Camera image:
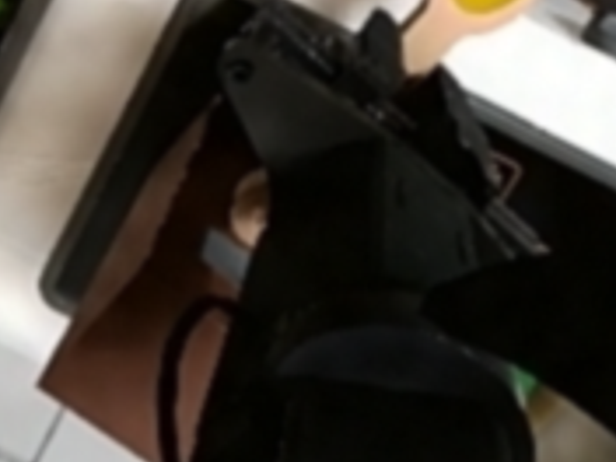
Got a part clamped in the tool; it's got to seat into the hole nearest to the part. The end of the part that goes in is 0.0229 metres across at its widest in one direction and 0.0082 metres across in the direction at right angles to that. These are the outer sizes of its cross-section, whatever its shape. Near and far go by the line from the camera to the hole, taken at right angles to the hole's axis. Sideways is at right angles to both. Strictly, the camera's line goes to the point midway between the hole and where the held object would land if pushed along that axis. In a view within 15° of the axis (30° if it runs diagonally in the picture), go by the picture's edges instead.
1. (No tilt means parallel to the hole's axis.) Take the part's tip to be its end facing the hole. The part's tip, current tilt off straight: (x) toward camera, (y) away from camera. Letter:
x
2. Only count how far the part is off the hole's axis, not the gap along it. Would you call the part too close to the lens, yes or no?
No
